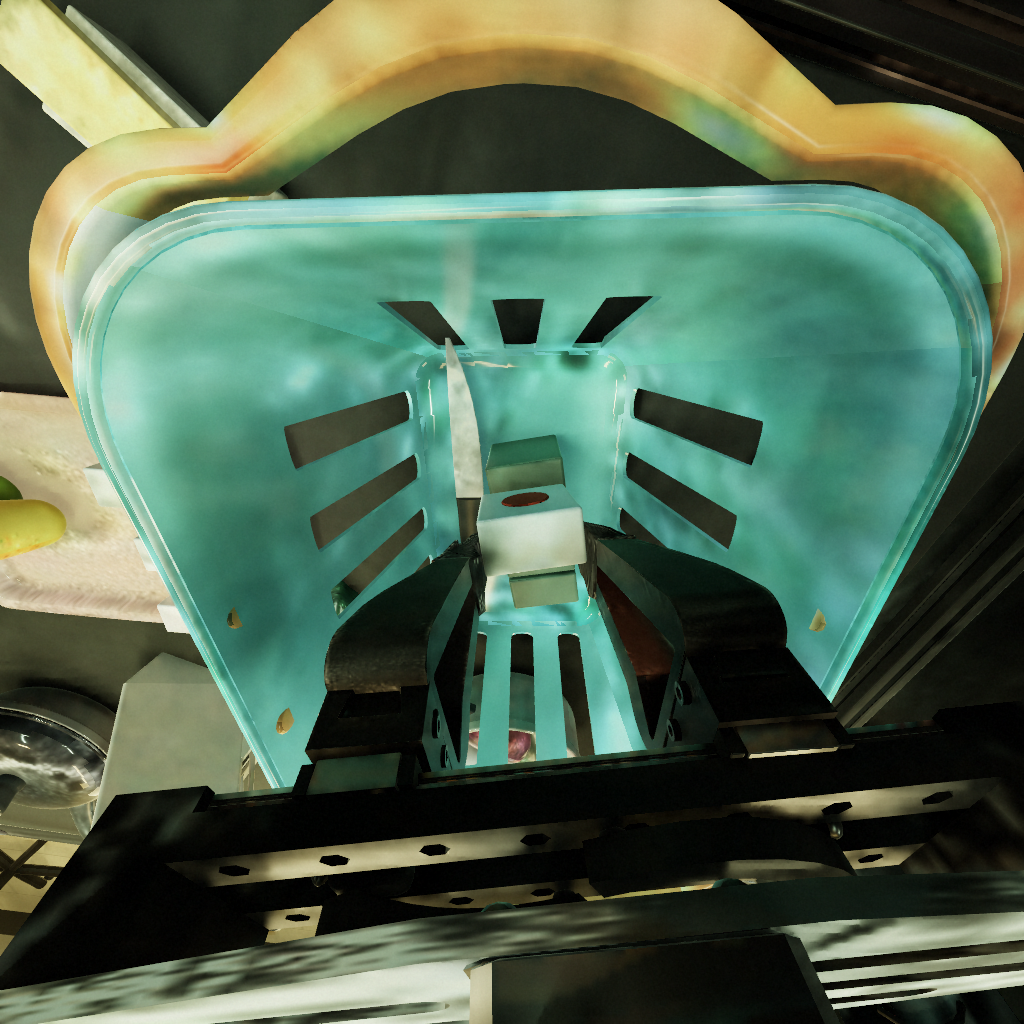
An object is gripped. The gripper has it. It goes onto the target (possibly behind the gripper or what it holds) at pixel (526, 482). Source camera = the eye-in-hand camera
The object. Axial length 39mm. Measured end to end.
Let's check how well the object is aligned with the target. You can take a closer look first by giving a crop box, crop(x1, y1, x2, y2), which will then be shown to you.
crop(410, 400, 640, 630)
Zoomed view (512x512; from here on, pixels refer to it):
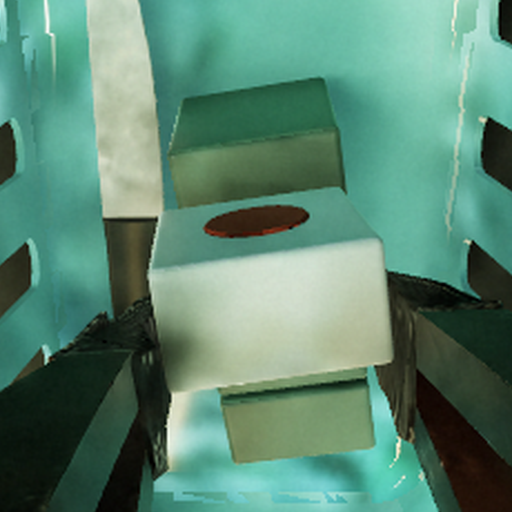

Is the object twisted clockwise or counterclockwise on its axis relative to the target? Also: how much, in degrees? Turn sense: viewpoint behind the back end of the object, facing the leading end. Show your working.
Across its leading end, its midline runs from [166, 261] to [346, 235]
Matched to the target, that would run from [167, 264] to [345, 232]
So it's rolled about 2° clockwise
Answer: 2° clockwise

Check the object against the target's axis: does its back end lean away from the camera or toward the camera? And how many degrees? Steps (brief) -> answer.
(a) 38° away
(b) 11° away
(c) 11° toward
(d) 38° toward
If it were straight, the object would be seen about 27° from end-on
It's seen about 16° from end-on
Its back end leans 27 - 16 = 11° toward the camera, so its leading end points away from the camera
Answer: c

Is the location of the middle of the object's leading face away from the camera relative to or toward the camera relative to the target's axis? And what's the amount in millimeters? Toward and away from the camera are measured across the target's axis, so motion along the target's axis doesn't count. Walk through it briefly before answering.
Leading end at [256, 248], target at [259, 184]
Gap along the axis ≈ 16.6 mm
Pushed straight on, it lands at [255, 213]
Its miss has a component of 28.7 px away from the camera
Scale that way ≈ 4.4 px/mm
Offset = 28.7 / 4.4 = 6.5 mm
Answer: 6.5 mm away
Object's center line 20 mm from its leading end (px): [264, 279]
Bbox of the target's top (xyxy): [165, 125, 350, 238]
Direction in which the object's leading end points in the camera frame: [-0.03, -0.27, 0.96]
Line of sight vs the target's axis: 22°
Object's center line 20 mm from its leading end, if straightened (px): [256, 300]
